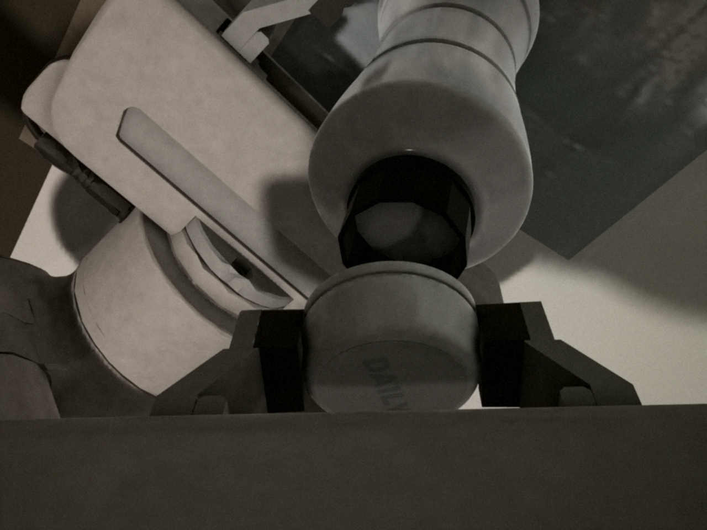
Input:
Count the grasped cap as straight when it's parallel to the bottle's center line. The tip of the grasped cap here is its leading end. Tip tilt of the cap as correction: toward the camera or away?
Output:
As correction, the tip should be tilted 6° away from the camera.

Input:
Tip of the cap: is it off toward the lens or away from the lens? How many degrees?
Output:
Toward the lens, 6°

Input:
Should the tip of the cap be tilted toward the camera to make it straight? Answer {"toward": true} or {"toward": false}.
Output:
{"toward": false}

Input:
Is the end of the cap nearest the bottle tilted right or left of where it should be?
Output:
left

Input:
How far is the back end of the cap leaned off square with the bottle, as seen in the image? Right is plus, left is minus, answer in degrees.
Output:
12°

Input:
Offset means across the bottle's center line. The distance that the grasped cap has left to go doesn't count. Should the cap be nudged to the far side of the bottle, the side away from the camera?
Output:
Yes

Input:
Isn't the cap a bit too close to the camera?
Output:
Yes

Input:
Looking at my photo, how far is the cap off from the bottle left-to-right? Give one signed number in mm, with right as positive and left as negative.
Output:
+0.8 mm

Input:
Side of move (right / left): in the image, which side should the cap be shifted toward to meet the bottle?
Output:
Left

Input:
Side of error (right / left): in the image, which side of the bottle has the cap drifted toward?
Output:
Right
